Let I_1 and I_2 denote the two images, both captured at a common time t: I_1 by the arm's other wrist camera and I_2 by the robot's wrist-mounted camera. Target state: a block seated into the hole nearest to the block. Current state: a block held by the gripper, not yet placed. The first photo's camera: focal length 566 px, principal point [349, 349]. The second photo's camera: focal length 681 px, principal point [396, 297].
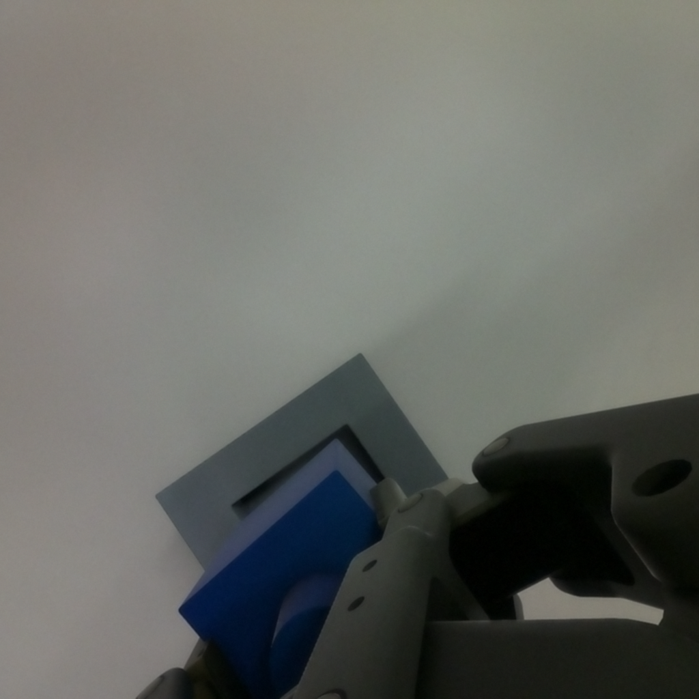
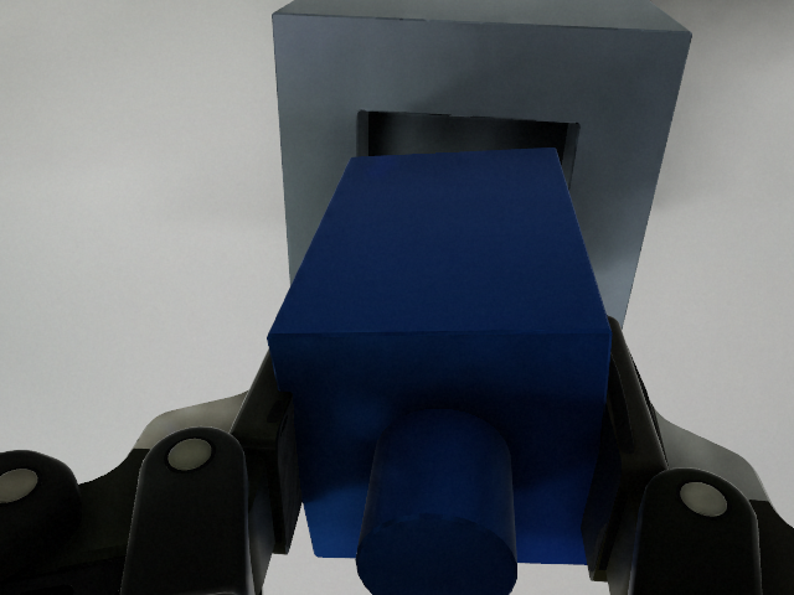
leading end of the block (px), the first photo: [330, 532]
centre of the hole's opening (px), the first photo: [329, 522]
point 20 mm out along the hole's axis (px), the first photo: [329, 537]
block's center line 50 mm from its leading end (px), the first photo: [327, 585]
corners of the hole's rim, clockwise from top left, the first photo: [229, 505], [347, 422], [428, 540], [311, 626]
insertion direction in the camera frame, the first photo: [-0.03, 0.07, 1.00]
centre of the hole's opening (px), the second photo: [458, 218]
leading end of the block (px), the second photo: [455, 244]
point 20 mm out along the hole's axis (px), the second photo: [455, 255]
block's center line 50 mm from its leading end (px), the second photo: [447, 376]
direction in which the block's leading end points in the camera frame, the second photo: [0.10, -0.51, 0.85]
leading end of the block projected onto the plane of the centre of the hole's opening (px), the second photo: [457, 218]
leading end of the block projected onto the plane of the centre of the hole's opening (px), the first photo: [330, 522]

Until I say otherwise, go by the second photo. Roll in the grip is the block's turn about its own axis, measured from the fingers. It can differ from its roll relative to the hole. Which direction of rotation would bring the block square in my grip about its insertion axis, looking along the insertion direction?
Clockwise

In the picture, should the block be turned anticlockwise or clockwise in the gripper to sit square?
clockwise

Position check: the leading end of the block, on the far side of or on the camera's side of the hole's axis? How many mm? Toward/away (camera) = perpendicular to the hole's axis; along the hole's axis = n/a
far side, 0.1 mm

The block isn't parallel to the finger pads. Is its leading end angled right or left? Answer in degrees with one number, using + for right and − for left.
0

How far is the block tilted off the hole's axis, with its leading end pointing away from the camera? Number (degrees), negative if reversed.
0

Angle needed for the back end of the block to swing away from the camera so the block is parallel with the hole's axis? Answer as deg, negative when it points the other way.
0

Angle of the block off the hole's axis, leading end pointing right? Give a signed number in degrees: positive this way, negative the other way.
-1

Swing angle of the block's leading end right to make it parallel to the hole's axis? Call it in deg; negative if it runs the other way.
1

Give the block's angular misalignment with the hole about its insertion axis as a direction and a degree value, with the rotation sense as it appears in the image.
anticlockwise 6 deg

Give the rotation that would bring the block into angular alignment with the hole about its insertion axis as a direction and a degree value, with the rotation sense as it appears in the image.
clockwise 6 deg

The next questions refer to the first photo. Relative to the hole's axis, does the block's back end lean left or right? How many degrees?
left, 1°
